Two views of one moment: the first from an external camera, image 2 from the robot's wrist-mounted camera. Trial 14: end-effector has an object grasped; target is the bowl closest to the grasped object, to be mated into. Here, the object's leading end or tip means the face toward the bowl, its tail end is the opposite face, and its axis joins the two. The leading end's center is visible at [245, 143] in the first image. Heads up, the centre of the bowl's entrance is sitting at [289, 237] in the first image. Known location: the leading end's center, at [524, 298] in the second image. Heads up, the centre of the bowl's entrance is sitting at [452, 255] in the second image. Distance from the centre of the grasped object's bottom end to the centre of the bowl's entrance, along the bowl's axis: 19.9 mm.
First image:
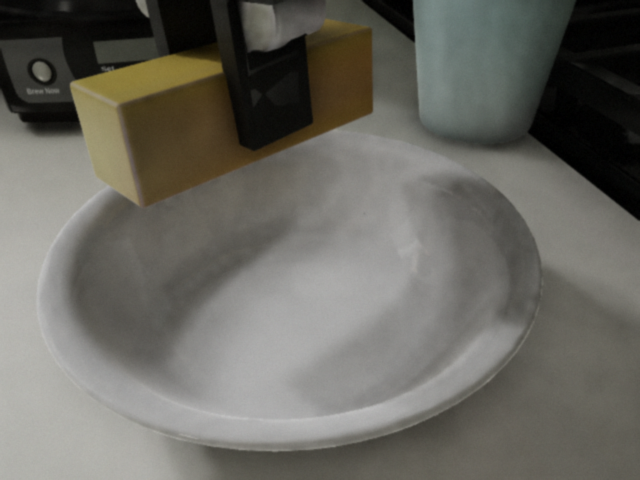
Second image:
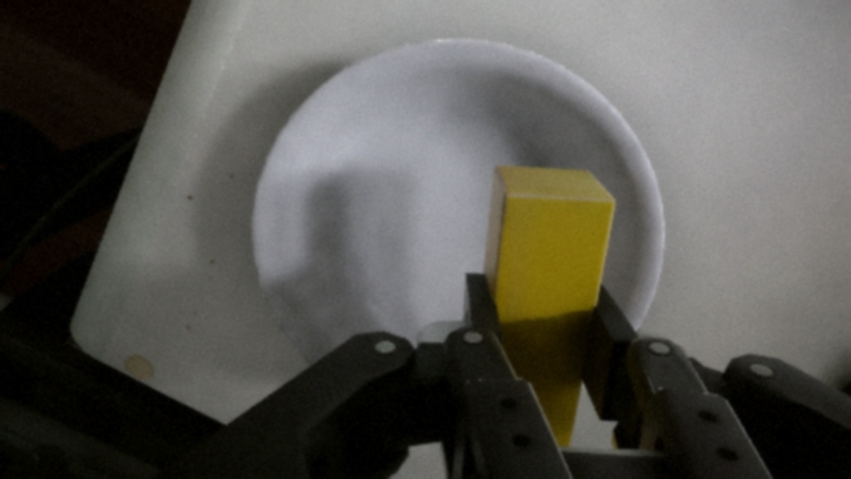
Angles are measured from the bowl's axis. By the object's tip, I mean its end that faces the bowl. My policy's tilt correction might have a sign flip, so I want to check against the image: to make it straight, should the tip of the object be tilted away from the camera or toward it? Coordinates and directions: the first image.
The tip should be tilted away from the camera.
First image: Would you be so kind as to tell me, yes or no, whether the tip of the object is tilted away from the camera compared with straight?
No
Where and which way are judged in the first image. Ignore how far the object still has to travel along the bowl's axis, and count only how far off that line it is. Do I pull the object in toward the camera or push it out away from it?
Pull it in toward the camera, 20.8 mm.
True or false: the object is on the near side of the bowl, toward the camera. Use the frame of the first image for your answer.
False
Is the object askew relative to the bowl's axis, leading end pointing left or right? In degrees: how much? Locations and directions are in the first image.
right, 2°
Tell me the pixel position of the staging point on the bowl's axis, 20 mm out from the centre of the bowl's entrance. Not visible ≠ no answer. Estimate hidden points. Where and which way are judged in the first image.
[286, 176]
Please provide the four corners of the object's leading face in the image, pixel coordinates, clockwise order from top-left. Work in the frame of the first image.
[94, 178], [317, 96], [374, 113], [143, 210]
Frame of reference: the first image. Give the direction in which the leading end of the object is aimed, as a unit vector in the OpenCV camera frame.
[0.06, 0.84, 0.54]
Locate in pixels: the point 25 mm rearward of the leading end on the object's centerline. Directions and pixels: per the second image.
[538, 342]
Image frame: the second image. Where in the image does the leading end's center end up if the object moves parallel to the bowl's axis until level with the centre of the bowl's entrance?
[519, 271]
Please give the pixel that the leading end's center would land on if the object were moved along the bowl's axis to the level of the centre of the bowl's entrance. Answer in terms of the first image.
[251, 201]
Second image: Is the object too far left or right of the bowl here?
right
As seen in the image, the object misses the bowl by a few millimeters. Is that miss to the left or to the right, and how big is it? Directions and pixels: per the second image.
To the right, 22.3 mm
